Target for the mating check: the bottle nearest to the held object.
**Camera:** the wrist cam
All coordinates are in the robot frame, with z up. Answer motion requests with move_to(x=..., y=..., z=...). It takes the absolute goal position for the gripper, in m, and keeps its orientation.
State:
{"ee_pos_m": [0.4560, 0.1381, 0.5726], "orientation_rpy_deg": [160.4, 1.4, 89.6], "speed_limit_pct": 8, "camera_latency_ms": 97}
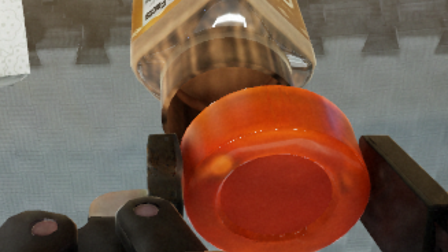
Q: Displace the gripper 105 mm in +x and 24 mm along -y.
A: move_to(x=0.5610, y=0.1141, z=0.5726)
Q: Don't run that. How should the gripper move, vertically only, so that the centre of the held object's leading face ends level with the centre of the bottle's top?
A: move_to(x=0.4560, y=0.1381, z=0.5597)
